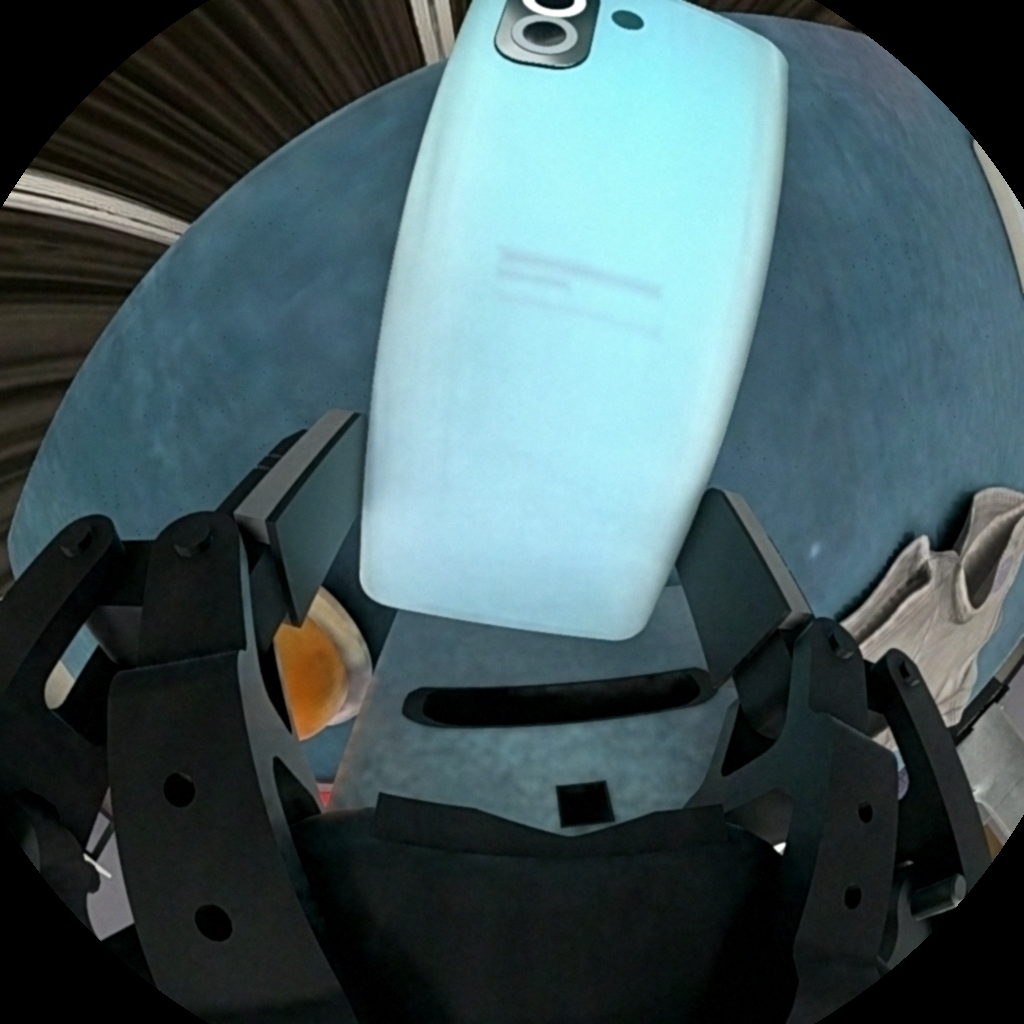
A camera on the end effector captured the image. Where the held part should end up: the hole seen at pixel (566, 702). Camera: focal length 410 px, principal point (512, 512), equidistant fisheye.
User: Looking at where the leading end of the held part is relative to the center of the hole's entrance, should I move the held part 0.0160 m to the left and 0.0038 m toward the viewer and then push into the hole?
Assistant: No. That move goes the wrong way. Swing the held part's rear end 13.3 degrees to the left and 5.3 degrees away from the viewer, pivoting on its leading end. Shift the held part 0.0160 m to the right and 0.0038 m toward the viewer. Then guide it straight in.
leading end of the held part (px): (504, 623)
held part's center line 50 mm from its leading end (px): (551, 425)
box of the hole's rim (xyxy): [422, 672, 698, 725]
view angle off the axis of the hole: 44.3 degrees
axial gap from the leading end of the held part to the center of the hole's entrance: 0.0248 m
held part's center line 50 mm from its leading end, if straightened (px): (494, 417)
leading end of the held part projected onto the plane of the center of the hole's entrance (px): (508, 693)
